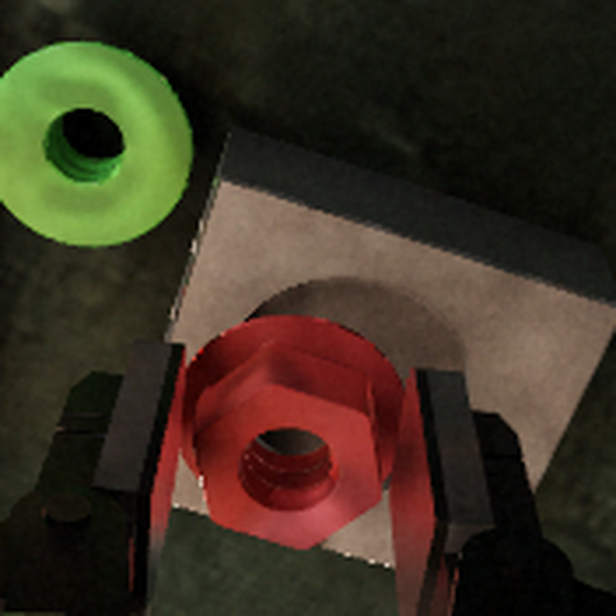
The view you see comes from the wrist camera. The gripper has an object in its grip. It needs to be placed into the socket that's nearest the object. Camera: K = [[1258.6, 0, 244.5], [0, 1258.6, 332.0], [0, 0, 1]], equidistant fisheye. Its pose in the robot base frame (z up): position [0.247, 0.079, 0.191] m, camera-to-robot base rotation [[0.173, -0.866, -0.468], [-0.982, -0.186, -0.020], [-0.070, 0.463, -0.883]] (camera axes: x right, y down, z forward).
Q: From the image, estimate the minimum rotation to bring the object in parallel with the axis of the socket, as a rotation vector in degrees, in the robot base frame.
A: [-1, -1, 0]
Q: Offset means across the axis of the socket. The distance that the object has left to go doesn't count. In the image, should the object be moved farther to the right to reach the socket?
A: Yes
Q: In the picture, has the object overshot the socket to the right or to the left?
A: It has overshot to the left.
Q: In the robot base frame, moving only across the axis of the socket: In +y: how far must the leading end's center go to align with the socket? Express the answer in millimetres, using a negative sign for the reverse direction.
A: -8.6
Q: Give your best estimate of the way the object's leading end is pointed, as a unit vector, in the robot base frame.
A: [-0.01, 0.01, -1.00]
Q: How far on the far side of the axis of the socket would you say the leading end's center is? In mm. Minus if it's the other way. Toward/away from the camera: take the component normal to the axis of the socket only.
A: -5.6
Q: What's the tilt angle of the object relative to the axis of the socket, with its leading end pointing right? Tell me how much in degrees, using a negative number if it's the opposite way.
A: -1
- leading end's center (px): [290, 419]
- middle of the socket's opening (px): [344, 392]
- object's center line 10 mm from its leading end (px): [288, 457]
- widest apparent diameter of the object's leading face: 236 px
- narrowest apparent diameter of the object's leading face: 202 px
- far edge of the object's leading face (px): [288, 516]
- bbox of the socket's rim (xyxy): [217, 277, 470, 496]
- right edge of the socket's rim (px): [470, 396]
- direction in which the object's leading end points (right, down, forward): [0.05, -0.45, 0.89]
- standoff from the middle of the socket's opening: 17.6 mm
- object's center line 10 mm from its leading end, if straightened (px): [287, 458]
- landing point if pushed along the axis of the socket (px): [295, 358]
